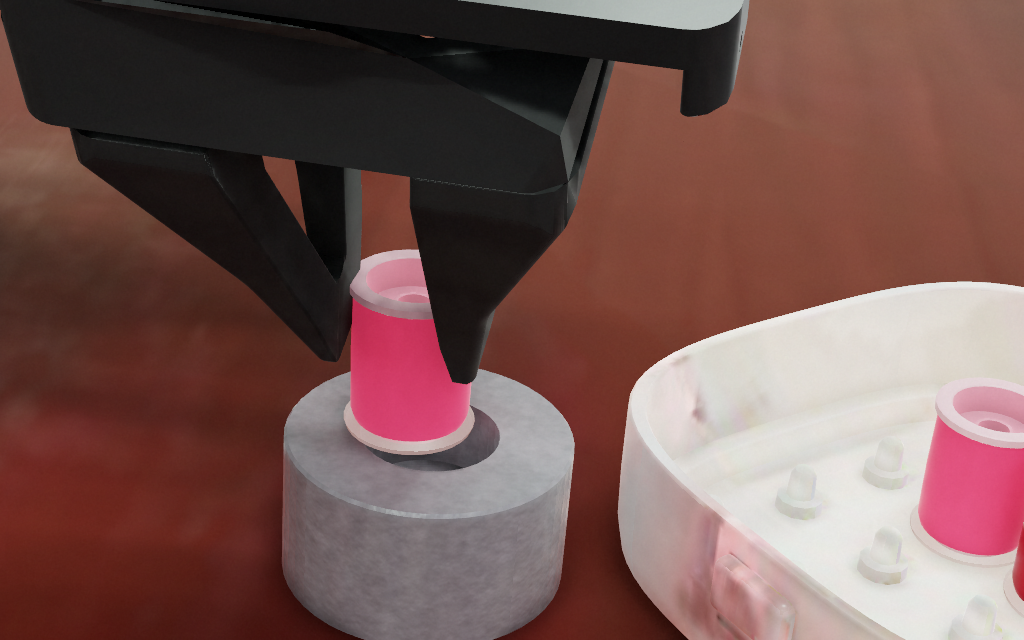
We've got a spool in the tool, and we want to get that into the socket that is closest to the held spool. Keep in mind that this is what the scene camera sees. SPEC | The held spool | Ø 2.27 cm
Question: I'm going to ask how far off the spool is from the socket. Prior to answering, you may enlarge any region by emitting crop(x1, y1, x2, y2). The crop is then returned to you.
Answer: crop(210, 230, 520, 540)
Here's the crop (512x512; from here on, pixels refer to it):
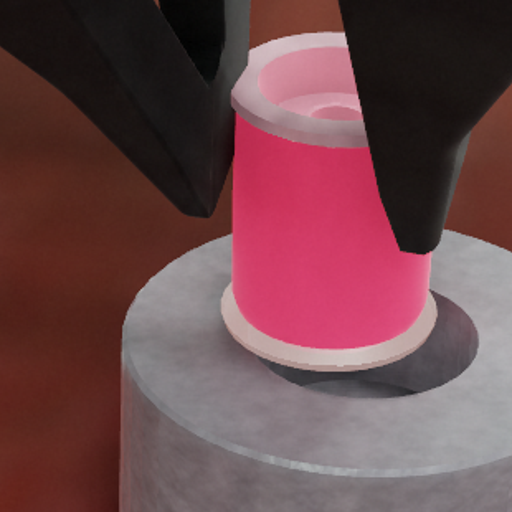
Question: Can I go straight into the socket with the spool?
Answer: Not yet. Move the spool 3.8 mm right and 1.0 mm closer to the camera. Then push it straight in.
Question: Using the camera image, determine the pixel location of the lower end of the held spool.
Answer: x=328, y=314
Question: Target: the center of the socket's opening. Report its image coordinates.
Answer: x=363, y=334
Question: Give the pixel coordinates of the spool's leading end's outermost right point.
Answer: x=436, y=320
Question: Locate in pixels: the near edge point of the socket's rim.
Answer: x=360, y=398
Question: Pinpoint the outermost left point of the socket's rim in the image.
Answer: x=247, y=328
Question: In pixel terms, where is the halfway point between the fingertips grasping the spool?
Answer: x=322, y=188
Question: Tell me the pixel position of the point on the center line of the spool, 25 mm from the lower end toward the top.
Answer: x=338, y=104
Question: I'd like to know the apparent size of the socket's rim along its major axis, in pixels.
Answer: 231 px
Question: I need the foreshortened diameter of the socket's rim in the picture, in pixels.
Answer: 122 px
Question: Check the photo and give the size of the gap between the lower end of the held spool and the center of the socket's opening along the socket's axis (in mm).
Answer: 1.6 mm
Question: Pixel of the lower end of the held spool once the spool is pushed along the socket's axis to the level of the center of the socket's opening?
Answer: x=328, y=327
